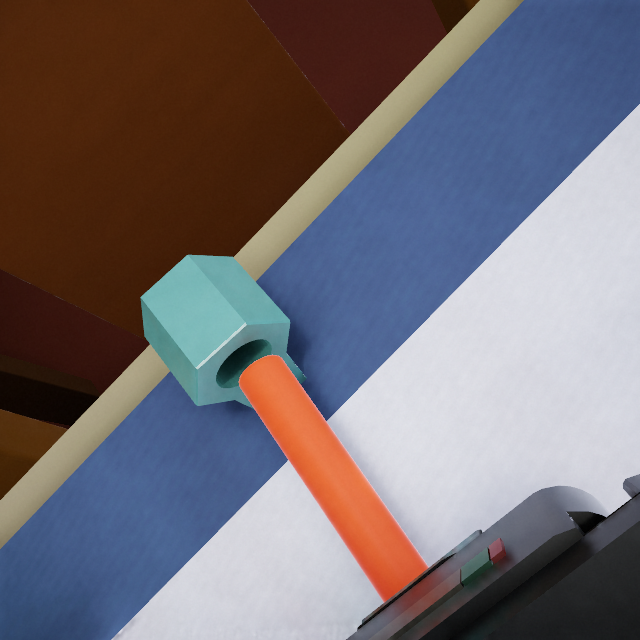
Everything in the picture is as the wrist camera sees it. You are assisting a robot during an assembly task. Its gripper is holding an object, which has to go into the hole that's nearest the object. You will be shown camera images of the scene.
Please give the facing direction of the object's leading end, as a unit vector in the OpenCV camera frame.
[-0.55, -0.72, 0.42]
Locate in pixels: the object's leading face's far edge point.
(265, 377)
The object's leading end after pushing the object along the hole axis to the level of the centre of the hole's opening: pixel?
(245, 354)
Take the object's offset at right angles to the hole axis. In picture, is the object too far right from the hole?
Yes
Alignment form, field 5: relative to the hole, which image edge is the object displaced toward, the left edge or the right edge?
Right edge
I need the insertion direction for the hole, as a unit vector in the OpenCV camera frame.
[-0.60, -0.65, 0.46]
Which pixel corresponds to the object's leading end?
(259, 369)
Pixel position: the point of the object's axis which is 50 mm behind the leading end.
(376, 540)
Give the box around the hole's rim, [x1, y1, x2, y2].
[216, 339, 271, 388]
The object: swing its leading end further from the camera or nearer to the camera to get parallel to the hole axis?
Further
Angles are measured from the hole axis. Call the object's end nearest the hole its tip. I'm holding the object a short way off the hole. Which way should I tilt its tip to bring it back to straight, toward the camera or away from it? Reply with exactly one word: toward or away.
away
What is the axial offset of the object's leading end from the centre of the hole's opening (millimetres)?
6 mm
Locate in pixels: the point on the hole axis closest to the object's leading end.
(257, 379)
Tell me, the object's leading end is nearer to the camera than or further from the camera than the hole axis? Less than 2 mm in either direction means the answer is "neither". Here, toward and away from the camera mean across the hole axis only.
Nearer
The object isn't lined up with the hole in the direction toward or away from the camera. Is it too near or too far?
Too near
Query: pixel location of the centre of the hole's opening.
(244, 364)
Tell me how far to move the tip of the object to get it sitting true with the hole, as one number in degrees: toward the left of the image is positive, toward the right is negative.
5°
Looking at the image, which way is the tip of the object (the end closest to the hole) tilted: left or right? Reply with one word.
right
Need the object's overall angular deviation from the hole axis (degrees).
6°
